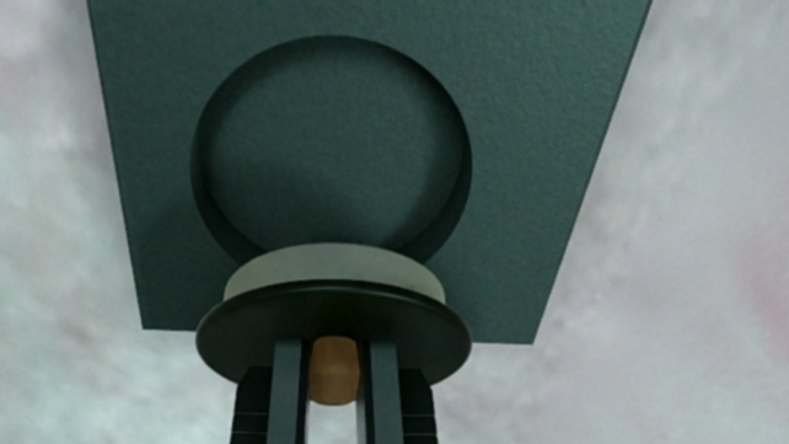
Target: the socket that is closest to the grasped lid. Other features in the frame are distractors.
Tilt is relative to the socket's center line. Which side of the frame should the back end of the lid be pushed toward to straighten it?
Right
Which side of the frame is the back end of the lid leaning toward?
Left
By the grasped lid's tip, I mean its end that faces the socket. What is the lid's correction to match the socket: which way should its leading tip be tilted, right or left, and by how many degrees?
Left, 2 degrees
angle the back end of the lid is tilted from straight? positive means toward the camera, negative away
-24°
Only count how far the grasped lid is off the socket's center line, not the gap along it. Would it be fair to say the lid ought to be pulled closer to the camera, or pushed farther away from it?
pulled
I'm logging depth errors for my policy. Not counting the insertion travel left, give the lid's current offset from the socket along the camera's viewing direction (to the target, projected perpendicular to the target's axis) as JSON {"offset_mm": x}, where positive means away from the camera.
{"offset_mm": 22.0}
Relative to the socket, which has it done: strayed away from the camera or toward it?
away
